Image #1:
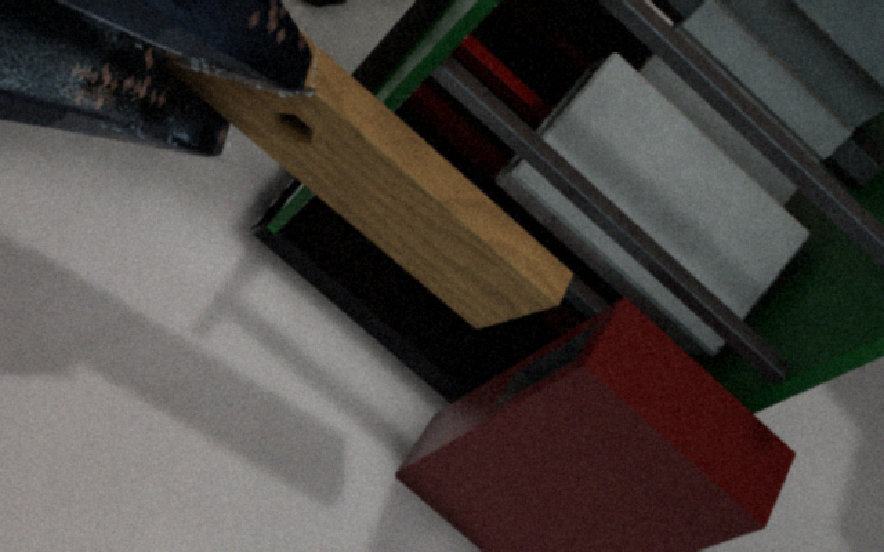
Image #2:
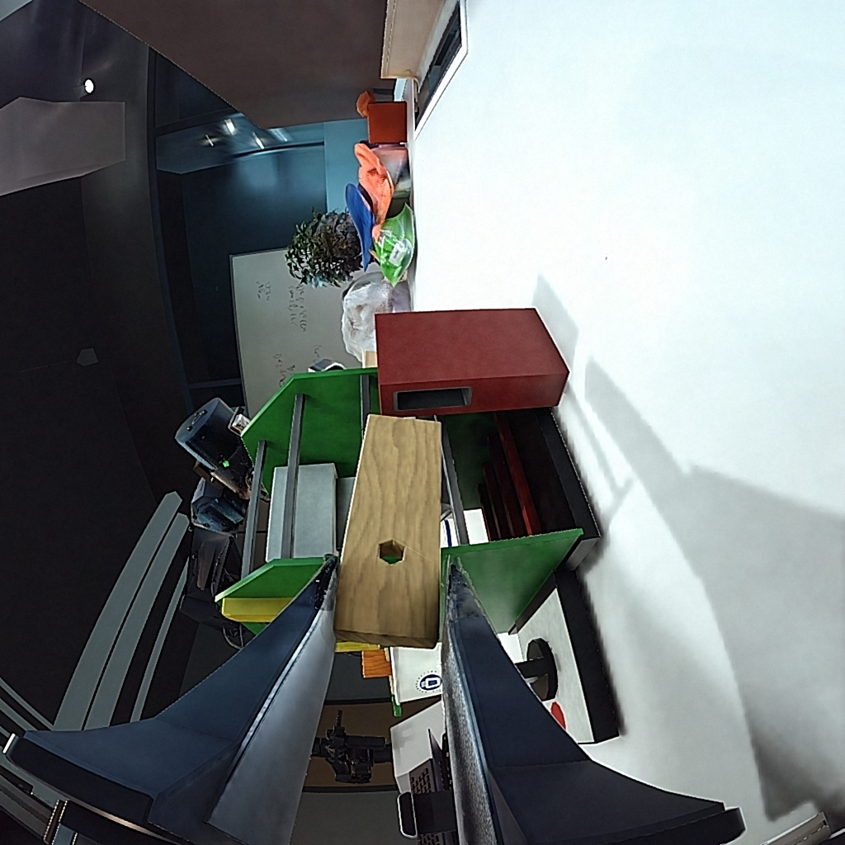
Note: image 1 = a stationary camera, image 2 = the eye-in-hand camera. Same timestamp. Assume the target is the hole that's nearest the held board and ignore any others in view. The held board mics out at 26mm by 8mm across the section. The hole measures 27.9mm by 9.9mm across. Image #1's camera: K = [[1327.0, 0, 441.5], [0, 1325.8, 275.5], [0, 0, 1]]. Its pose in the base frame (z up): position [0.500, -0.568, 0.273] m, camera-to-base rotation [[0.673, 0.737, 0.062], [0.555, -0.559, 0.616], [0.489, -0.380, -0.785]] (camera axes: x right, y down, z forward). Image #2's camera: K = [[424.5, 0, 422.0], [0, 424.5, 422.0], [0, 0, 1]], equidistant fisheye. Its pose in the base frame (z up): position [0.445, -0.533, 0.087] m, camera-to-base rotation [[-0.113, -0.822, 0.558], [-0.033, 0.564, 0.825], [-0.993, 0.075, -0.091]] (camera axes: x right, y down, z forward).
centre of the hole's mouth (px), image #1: (544, 366)
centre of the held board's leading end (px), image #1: (524, 303)
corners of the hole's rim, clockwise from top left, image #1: (517, 371), (594, 325), (574, 360), (497, 404)
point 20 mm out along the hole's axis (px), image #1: (471, 300)
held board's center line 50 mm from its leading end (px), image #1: (329, 134)
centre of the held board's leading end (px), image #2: (404, 425)
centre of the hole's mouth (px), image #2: (433, 399)
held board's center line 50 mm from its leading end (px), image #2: (392, 541)
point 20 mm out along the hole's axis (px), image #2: (440, 438)
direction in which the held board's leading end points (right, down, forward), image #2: [0.03, -0.64, 0.77]
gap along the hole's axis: 14 mm
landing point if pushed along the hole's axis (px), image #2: (400, 398)
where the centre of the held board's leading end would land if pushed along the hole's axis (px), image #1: (577, 350)
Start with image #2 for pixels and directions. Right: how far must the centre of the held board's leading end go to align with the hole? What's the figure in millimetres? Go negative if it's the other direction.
12
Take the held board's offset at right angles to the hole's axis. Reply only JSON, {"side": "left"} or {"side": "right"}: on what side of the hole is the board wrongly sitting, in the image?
{"side": "left"}
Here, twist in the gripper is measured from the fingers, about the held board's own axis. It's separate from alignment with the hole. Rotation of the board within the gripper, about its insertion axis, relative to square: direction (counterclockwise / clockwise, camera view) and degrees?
clockwise, 5°
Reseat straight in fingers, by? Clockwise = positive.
-5°
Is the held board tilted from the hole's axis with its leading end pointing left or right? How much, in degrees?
right, 8°
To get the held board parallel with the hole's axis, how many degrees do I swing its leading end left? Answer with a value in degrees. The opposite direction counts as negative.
8
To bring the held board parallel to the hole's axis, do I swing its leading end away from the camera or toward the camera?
toward
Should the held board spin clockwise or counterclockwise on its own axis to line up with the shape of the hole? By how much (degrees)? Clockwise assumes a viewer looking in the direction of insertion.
counterclockwise, 6°
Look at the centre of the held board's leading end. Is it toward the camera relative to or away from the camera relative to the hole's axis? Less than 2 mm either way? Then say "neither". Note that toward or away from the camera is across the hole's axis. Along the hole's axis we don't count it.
toward
